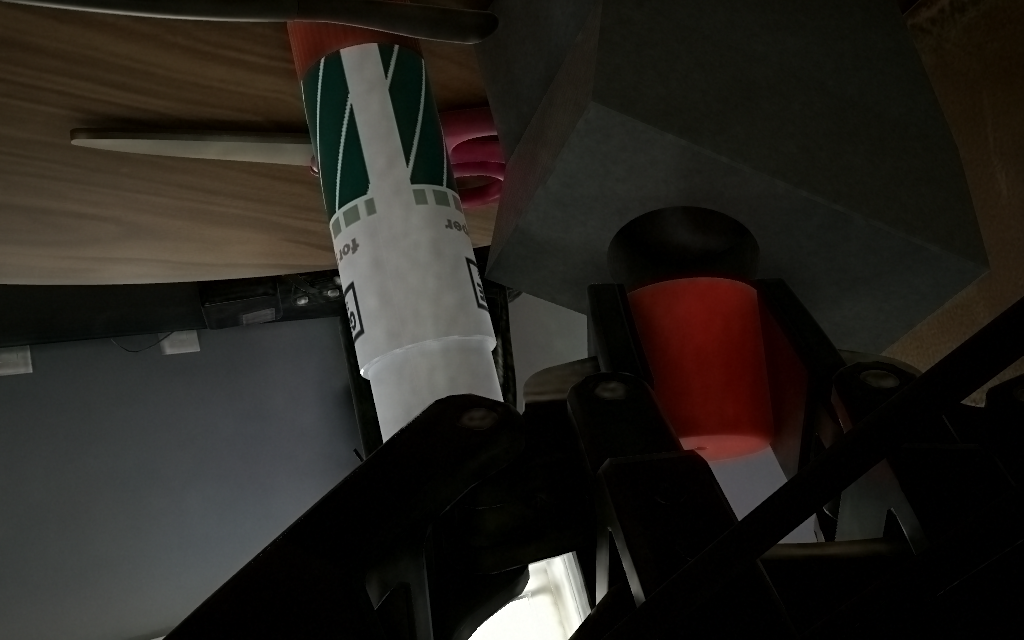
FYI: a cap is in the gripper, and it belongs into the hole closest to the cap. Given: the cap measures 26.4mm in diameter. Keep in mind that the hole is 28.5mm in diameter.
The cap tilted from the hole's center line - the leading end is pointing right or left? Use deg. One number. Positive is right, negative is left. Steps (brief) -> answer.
Leading end at (684, 305)
20 mm back along its center line: (696, 412)
If it were straight, that would be at (683, 396)
The difference has a component of 13.3 px right
At about 5.98 px/mm, that's 13.3 / 5.98 = 2.2 mm
Its tail end leans asin(2.2 / 20) = 6° that way, so its leading end points left
Answer: -6
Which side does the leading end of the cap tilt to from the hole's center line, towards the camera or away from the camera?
towards
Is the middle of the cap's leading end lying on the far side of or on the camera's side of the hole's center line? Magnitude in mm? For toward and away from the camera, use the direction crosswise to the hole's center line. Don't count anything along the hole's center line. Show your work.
Leading end at (684, 305), hole at (682, 261)
Gap along the axis ≈ 11.0 mm
Pushed straight in, it lands at (685, 261)
Its miss has a component of 0.3 px towards the camera
Scale that way ≈ 3.65 px/mm
Offset = 0.3 / 3.65 = 0.1 mm
Answer: 0.1 mm to the camera's side
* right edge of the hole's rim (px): (760, 261)
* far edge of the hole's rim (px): (682, 310)
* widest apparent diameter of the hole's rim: 154 px
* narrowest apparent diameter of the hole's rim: 104 px
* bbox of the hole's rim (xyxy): [607, 206, 760, 310]
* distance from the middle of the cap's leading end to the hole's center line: 0.5 mm
